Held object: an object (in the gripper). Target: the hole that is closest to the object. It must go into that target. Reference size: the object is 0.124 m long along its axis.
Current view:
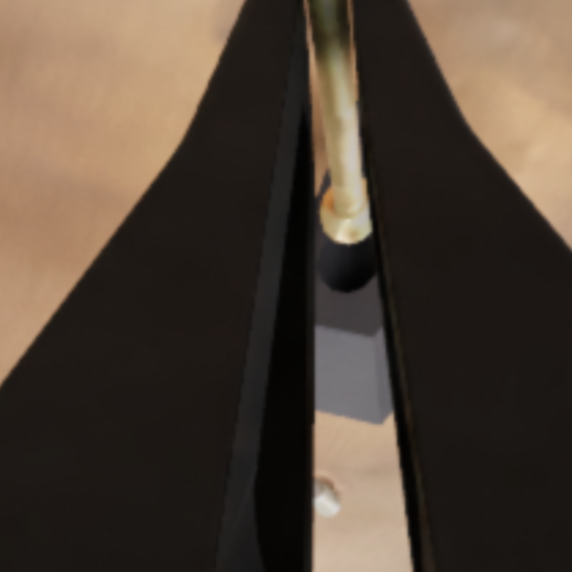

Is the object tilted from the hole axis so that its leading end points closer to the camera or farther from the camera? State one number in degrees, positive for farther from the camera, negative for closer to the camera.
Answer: 13
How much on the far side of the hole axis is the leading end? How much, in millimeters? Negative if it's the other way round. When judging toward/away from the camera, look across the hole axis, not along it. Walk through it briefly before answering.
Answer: Leading end at [350, 212], hole at [348, 261]
Gap along the axis ≈ 19.0 mm
Pushed straight in, it lands at [357, 282]
Its miss has a component of 22.5 px closer to the camera
Scale that way ≈ 6.3 px/mm
Offset = 22.5 / 6.3 = 3.6 mm
Answer: -3.6
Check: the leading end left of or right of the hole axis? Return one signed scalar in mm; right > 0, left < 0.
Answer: 0.9
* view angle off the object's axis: 18°
